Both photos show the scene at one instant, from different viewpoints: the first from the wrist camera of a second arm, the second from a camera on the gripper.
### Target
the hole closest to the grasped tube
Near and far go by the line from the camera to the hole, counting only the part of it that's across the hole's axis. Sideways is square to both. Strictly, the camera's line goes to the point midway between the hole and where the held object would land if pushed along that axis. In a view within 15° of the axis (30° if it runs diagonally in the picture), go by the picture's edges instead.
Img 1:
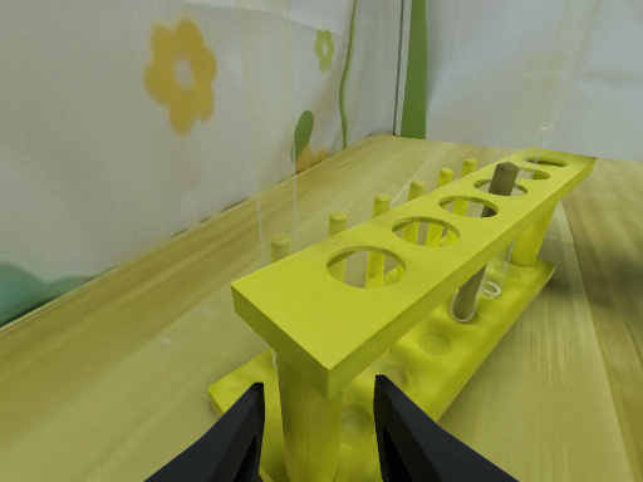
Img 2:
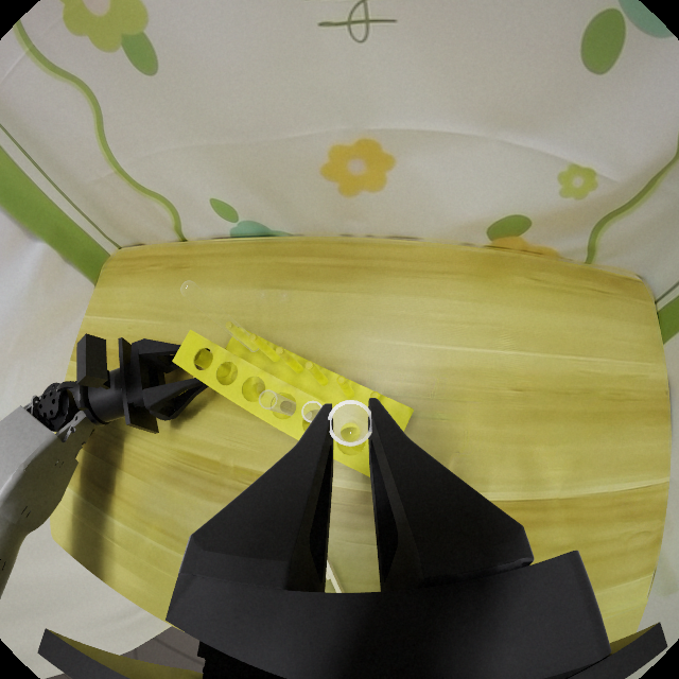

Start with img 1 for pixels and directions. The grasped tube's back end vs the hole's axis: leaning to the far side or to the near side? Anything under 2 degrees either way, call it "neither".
far side
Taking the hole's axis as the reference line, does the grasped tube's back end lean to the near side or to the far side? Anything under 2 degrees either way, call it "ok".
far side
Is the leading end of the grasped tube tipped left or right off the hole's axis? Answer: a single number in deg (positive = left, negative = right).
0
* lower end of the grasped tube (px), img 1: (540, 133)
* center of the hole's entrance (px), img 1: (544, 161)
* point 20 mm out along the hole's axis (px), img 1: (556, 125)
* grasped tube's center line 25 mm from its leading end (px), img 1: (556, 84)
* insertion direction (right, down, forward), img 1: [0.00, 0.87, 0.49]
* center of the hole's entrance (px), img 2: (351, 441)
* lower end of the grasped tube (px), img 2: (350, 432)
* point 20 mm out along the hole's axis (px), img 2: (348, 440)
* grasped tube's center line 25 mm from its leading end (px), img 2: (350, 431)
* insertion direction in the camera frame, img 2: [0.14, 0.34, 0.93]
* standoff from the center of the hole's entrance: 15 mm
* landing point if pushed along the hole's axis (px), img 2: (352, 433)
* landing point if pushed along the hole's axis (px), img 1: (532, 159)
